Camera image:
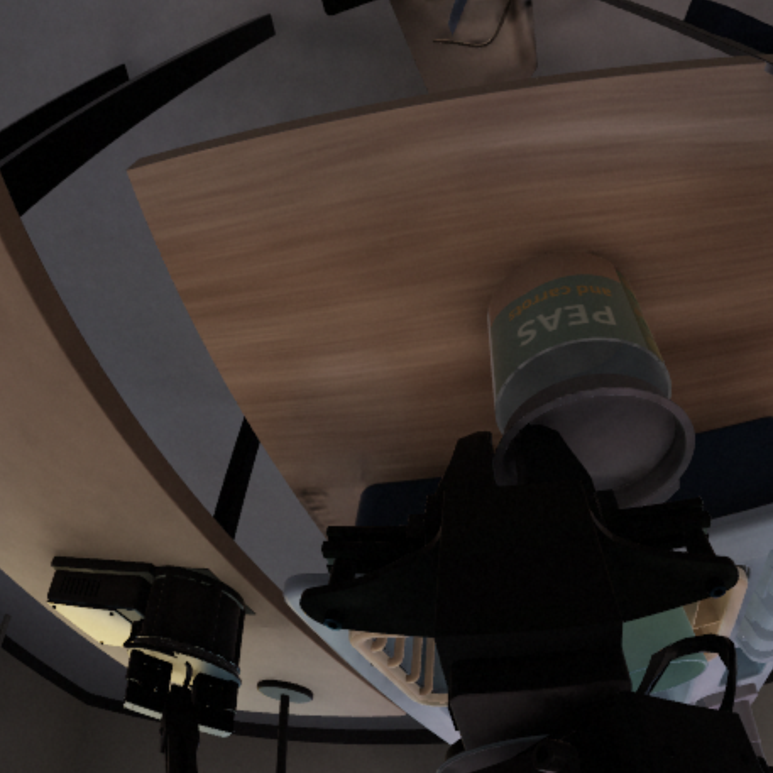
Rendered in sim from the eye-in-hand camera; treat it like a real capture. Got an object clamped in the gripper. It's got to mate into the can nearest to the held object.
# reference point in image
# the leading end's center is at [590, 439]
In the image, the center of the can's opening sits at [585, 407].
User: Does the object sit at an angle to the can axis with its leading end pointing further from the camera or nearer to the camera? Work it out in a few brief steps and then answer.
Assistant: Leading end at [590, 439]
10 mm back along its center line: [596, 461]
If it were straight, that would be at [596, 462]
The difference has a component of 0.5 px nearer to the camera
At about 1.85 px/mm, that's 0.5 / 1.85 = 0.3 mm
Its tail end leans asin(0.3 / 10) = 2° that way, so its leading end points further from the camera
So: further

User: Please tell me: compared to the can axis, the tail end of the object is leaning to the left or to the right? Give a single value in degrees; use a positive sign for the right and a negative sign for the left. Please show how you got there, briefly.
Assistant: Leading end at [590, 439]
10 mm back along its center line: [596, 461]
If it were straight, that would be at [596, 462]
The difference has a component of 0.2 px to the left
At about 3.1 px/mm, that's 0.2 / 3.1 = 0.1 mm
Its tail end leans asin(0.1 / 10) = 1° that way, so its leading end points to the right
So: -1

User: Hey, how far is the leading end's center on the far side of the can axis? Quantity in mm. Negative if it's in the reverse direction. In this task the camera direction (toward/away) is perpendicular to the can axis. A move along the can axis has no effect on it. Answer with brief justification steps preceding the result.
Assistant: Leading end at [590, 439], can at [585, 407]
Gap along the axis ≈ 13.9 mm
Pushed straight in, it lands at [583, 410]
Its miss has a component of 3.3 px further from the camera
Scale that way ≈ 1.92 px/mm
Offset = 3.3 / 1.92 = 1.7 mm
So: 1.7

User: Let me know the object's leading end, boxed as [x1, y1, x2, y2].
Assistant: [501, 373, 675, 493]

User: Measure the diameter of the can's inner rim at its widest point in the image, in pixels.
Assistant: 173 px

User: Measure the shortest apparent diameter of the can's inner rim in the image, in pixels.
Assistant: 117 px

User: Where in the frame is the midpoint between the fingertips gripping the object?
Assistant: [505, 461]
